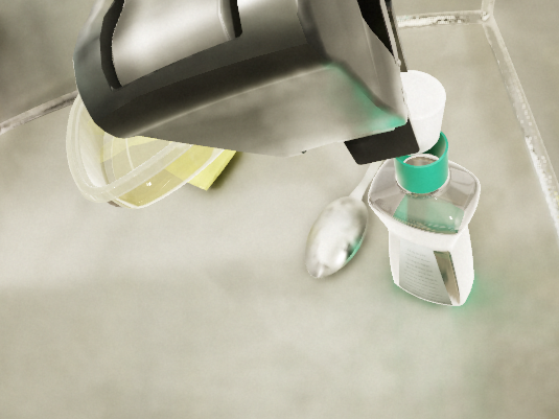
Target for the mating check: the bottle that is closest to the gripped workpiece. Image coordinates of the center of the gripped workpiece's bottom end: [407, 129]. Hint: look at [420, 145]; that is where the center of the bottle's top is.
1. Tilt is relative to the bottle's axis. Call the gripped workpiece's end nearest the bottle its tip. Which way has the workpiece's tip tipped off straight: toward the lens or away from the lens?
Away from the lens, by 3°.
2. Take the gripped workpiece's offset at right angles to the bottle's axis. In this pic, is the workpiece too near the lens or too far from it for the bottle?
Too far
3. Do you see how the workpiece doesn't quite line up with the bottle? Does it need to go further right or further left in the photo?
It needs to go further right.
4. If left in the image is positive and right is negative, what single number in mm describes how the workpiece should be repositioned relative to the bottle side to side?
-4.0 mm
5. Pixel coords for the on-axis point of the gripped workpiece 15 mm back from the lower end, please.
[410, 99]
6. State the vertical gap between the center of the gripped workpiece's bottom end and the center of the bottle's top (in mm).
3.7 mm
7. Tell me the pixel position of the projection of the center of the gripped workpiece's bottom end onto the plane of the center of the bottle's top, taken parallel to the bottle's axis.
[408, 136]
